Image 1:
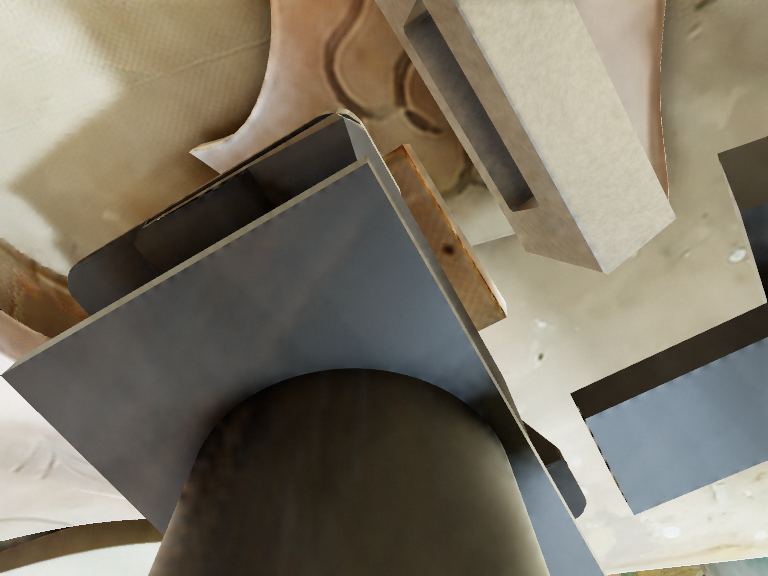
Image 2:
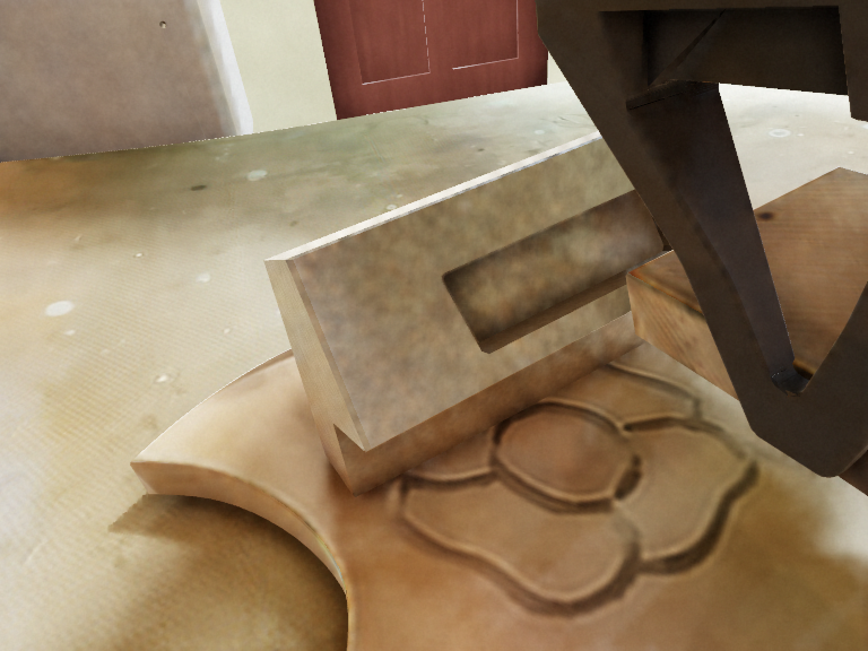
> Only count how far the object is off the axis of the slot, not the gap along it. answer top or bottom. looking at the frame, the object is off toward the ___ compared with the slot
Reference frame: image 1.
bottom
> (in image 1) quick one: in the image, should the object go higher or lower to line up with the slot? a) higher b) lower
a
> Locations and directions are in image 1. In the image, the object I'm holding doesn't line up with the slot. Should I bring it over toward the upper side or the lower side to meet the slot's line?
upper
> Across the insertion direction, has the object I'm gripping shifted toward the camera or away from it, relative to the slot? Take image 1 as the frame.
It has shifted away from the camera.
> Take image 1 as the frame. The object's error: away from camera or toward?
Away from the camera.
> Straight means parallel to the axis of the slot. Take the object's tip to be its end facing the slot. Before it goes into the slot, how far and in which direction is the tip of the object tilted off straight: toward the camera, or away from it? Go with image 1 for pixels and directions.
23° toward the camera
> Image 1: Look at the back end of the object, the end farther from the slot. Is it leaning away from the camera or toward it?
Away
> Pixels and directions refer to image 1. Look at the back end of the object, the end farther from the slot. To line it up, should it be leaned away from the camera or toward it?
Toward it
